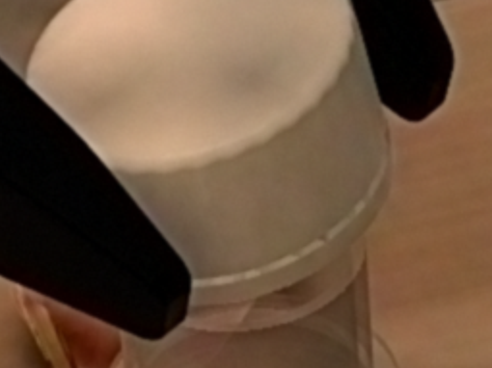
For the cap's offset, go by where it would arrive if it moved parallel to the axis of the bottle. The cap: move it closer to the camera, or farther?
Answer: Closer

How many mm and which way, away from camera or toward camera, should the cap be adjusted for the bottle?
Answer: 3.7 mm toward the camera.

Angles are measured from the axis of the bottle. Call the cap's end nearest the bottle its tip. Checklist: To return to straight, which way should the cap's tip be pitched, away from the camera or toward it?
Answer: The tip should be pitched 3° toward the camera.

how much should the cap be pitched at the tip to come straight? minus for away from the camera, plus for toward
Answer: +3°

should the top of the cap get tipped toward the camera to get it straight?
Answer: no

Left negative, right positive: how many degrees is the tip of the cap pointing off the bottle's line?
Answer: 10°
